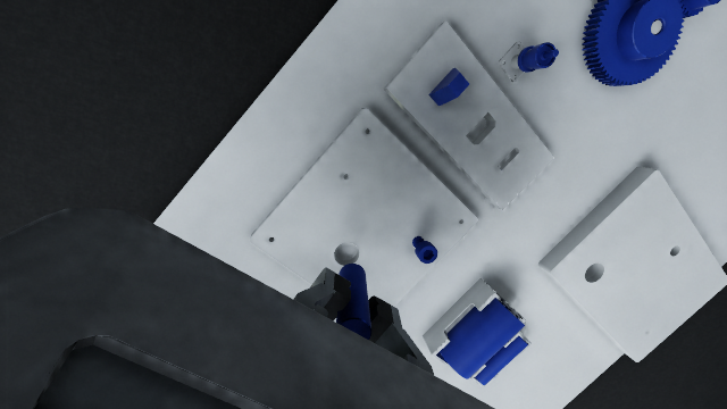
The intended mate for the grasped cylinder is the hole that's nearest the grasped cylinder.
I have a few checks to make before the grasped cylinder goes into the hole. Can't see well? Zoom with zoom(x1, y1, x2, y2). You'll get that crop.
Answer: zoom(270, 210, 410, 350)
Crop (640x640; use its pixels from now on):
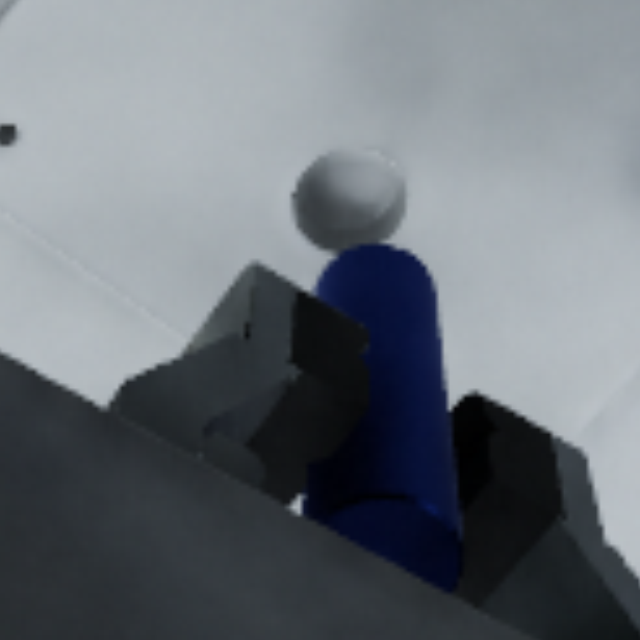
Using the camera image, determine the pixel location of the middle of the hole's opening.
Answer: [350, 202]
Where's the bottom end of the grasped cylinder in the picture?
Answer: [375, 296]
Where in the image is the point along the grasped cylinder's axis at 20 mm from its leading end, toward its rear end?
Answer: [377, 387]
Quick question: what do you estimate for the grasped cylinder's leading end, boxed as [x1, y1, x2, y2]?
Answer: [313, 241, 436, 350]
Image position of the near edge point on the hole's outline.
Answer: [337, 151]
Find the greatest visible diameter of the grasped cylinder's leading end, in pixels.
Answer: 123
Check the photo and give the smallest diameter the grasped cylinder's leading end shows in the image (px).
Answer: 108
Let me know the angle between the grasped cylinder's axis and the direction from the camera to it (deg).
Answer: 31
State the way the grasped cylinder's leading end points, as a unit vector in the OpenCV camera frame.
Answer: [-0.05, -0.30, 0.95]
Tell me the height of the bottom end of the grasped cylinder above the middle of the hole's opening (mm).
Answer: 25.5
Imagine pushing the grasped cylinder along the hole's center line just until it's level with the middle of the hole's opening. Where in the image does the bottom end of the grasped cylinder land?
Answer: [352, 208]
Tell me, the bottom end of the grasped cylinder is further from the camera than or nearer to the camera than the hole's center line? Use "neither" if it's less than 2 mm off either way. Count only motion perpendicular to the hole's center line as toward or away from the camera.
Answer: neither
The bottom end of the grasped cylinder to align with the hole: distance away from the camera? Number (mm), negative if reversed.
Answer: -1.0
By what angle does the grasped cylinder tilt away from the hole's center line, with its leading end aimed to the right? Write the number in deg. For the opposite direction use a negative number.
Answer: 7
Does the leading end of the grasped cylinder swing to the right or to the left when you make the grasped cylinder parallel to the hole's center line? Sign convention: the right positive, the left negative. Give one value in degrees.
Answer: -7
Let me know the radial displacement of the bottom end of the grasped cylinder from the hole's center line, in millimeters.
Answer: 1.0
